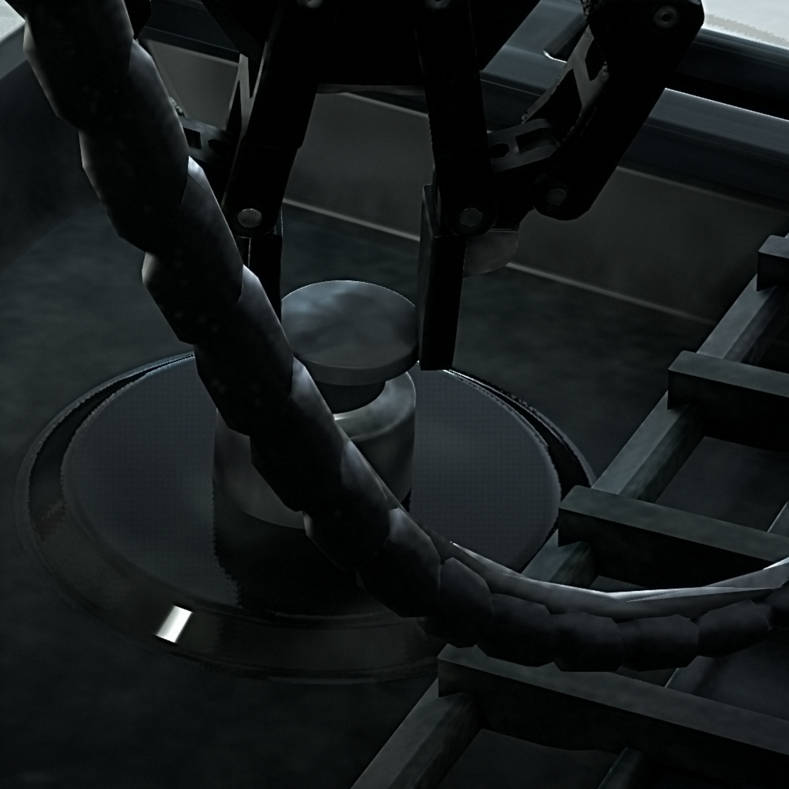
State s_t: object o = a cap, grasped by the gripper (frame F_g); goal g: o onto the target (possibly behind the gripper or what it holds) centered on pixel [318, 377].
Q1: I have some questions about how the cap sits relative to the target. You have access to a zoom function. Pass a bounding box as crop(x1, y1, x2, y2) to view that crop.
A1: crop(160, 190, 500, 530)
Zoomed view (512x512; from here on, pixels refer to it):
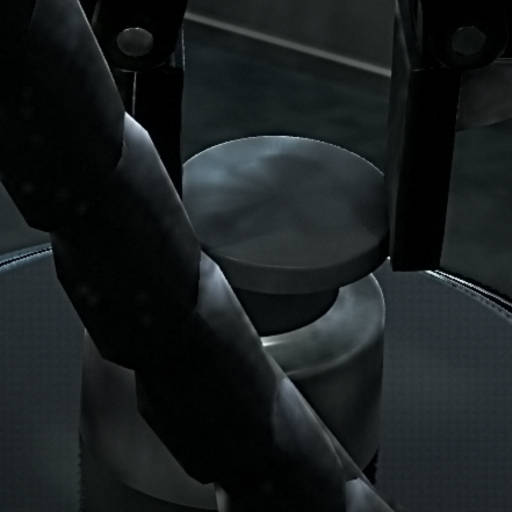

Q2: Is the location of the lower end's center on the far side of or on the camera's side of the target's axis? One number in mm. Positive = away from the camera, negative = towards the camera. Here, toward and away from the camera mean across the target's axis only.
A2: 2.8

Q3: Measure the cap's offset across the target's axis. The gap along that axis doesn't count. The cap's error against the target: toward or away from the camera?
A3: Away

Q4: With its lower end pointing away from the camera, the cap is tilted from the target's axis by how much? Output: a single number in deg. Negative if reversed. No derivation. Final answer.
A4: 4

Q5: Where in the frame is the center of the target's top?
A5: (238, 281)

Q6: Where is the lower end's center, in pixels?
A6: (280, 230)

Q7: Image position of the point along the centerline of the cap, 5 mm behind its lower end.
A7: (282, 202)

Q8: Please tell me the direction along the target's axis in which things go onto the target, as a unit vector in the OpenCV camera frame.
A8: [-0.06, 0.84, 0.54]

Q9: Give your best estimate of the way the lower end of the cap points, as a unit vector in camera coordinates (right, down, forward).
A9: [-0.06, 0.81, 0.59]

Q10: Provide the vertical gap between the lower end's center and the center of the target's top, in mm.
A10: 7.7 mm

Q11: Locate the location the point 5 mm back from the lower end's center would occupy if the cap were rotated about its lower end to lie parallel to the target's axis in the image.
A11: (282, 201)

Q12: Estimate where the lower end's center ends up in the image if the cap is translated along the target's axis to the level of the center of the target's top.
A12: (278, 274)
